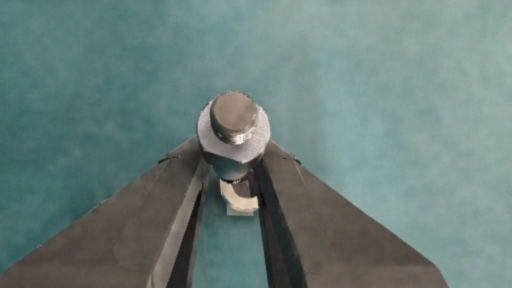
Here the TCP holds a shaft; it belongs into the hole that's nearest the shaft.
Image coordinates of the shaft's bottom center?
(231, 171)

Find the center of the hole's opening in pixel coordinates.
(247, 181)

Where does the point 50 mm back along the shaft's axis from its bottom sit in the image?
(233, 134)

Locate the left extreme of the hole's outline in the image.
(230, 181)

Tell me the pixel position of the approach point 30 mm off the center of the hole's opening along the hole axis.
(253, 163)

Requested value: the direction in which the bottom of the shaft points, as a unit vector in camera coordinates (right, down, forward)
[-0.08, 0.29, 0.95]

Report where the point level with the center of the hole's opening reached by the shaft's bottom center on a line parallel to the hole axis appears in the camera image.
(230, 176)

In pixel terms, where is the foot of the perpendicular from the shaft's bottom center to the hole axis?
(249, 177)

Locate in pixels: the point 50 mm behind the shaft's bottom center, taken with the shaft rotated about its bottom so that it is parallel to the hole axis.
(234, 128)

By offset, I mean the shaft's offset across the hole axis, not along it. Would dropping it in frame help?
Yes

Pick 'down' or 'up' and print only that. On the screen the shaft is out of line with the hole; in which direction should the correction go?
down

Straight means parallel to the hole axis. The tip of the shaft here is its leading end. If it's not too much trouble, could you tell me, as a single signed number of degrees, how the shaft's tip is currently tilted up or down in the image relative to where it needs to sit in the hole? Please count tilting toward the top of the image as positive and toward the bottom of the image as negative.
+2°
